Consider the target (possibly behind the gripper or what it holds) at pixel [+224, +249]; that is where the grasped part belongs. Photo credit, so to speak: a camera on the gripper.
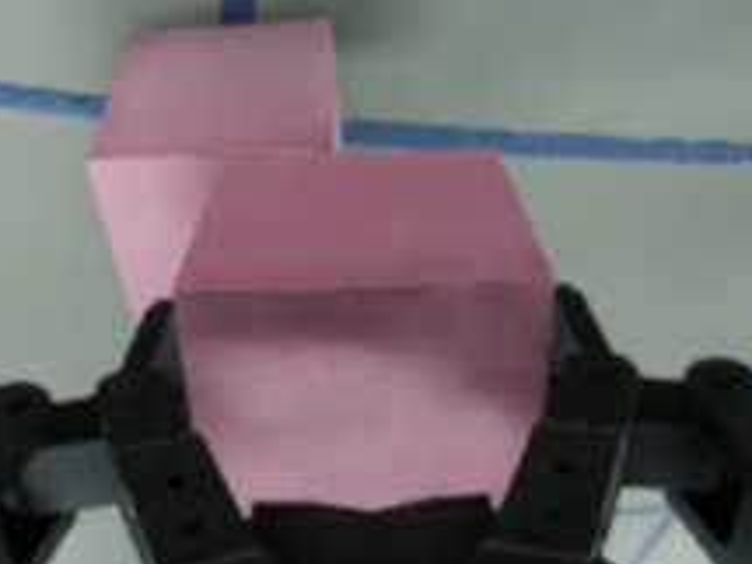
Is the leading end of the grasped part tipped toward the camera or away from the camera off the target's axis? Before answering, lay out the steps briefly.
If it were straight, the grasped part would be seen about 45° from end-on
It's seen about 29° from end-on
Its back end leans 45 - 29 = 16° toward the camera, so its leading end points away from the camera
Final answer: Away

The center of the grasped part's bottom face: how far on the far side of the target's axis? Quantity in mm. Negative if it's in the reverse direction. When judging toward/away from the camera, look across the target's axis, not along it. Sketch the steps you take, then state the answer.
Leading end at (362, 270), target at (224, 249)
Gap along the axis ≈ 17.2 mm
Pushed straight on, it lands at (360, 219)
Its miss has a component of 36.2 px toward the camera
Scale that way ≈ 3.0 px/mm
Offset = 36.2 / 3.0 = 12.1 mm
Final answer: -12.1

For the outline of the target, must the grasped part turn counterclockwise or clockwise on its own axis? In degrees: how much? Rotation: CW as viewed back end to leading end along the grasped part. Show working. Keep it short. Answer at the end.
Across its leading end, its midline runs from (231, 272) to (493, 263)
Matched to the target, that would run from (232, 276) to (493, 258)
So it's rolled about 2° clockwise
Final answer: Counterclockwise, 2°

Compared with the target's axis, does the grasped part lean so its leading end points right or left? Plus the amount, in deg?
Right, 2°

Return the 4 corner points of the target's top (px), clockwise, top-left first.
(82, 158), (333, 146), (351, 322), (136, 329)

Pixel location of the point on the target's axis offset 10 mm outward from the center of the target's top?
(220, 277)

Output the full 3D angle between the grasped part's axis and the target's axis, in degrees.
16°
